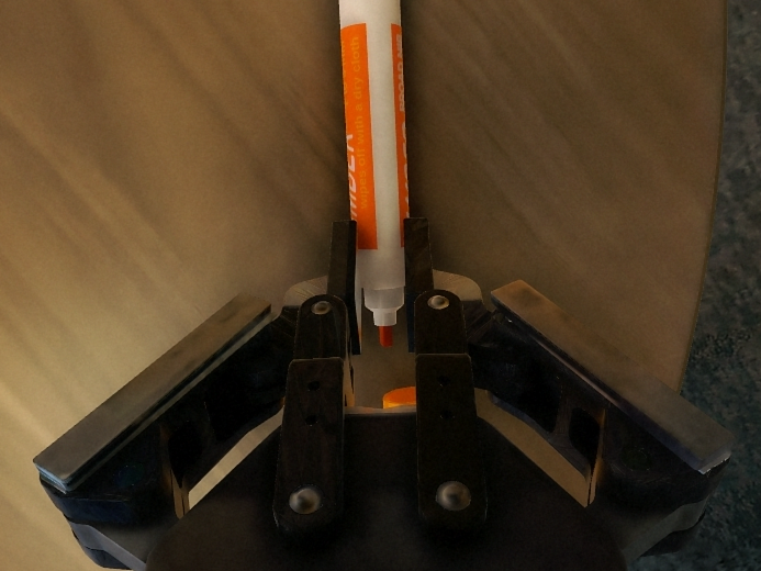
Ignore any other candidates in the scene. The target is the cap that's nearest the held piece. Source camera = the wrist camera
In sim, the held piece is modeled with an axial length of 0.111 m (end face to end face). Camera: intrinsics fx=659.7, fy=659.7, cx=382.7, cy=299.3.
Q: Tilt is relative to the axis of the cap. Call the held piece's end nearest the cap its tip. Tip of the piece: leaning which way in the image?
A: Left
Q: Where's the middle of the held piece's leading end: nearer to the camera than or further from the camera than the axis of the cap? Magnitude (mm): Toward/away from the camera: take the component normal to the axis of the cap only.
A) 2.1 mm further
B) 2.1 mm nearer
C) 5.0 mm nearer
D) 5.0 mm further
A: A
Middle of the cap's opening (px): (407, 394)
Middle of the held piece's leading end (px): (386, 345)
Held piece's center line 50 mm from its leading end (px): (378, 183)
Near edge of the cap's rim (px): (408, 401)
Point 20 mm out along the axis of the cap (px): (399, 333)
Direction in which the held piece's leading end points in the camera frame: [0.05, 0.98, 0.18]
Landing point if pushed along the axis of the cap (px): (393, 394)
